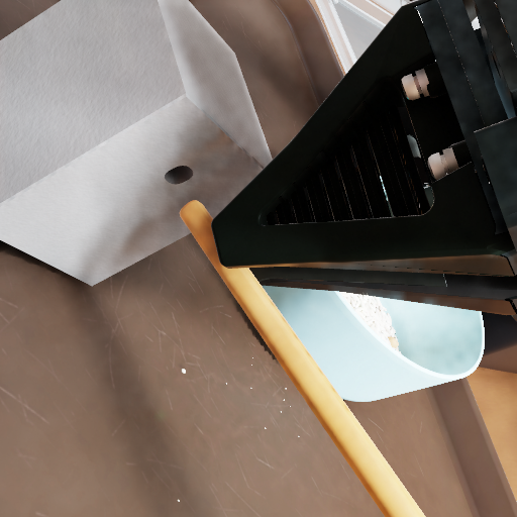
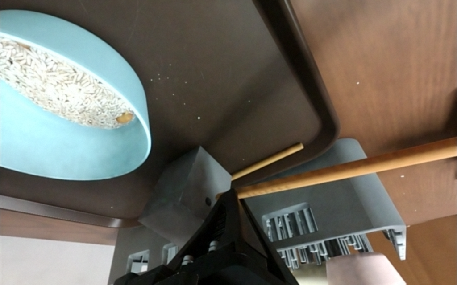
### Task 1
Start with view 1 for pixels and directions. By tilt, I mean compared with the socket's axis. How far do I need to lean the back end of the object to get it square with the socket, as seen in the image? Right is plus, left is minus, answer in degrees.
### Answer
-16°

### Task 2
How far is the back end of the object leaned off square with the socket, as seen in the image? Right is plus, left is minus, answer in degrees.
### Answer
16°

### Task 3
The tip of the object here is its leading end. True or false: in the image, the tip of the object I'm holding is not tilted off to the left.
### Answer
False
